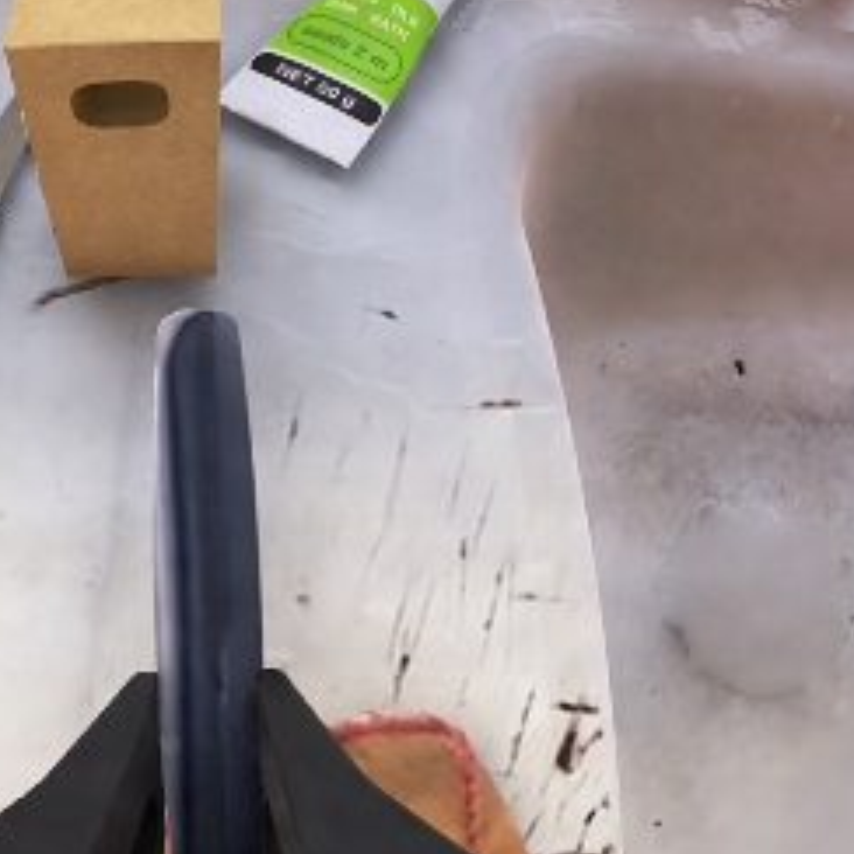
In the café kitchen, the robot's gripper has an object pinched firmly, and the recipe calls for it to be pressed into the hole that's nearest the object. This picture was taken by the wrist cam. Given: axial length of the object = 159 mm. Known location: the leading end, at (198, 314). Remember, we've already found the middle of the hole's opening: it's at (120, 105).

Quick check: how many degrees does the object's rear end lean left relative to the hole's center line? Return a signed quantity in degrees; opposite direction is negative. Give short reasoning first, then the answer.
Leading end at (198, 314)
50 mm back along its center line: (208, 652)
If it were straight, that would be at (203, 653)
The difference has a component of 5.2 px right
At about 7.74 px/mm, that's 5.2 / 7.74 = 0.7 mm
Its rear end leans asin(0.7 / 50) = 1° that way, so its leading end points left
Final answer: -1
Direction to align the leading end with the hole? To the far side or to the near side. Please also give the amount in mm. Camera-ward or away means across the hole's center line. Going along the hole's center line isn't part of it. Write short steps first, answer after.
Leading end at (198, 314), hole at (120, 105)
Gap along the axis ≈ 31.4 mm
Pushed straight in, it lands at (196, 154)
Its miss has a component of 47.3 px to the far side
Scale that way ≈ 3.97 px/mm
Offset = 47.3 / 3.97 = 11.9 mm
Final answer: 11.9 mm to the near side
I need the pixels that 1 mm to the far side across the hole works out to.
4.2
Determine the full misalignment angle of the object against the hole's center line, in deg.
1
